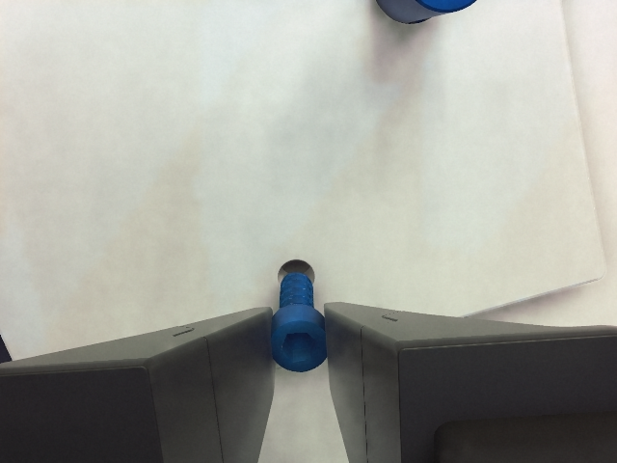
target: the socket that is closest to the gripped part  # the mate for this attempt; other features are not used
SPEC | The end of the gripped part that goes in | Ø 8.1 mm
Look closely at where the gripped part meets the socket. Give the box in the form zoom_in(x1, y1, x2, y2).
zoom_in(240, 230, 390, 380)
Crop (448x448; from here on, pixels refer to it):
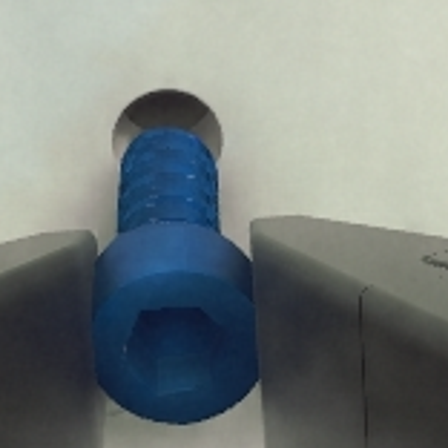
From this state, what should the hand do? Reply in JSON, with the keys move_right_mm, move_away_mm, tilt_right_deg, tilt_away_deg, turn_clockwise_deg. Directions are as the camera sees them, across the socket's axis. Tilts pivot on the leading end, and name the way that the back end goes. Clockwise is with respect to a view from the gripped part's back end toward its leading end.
{"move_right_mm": -0.1, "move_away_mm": -1.6, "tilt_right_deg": -1, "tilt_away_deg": -5, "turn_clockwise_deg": 0}
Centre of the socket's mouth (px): [167, 142]
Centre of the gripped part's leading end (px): [168, 169]
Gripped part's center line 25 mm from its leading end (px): [176, 329]
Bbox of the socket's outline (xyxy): [113, 91, 221, 193]
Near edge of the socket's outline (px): [165, 91]
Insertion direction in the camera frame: [-0.03, -0.28, 0.96]
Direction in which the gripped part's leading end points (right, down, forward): [-0.04, -0.37, 0.93]
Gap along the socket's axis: 2.1 mm
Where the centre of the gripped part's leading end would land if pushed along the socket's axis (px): [168, 160]
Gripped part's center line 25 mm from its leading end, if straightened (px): [172, 300]
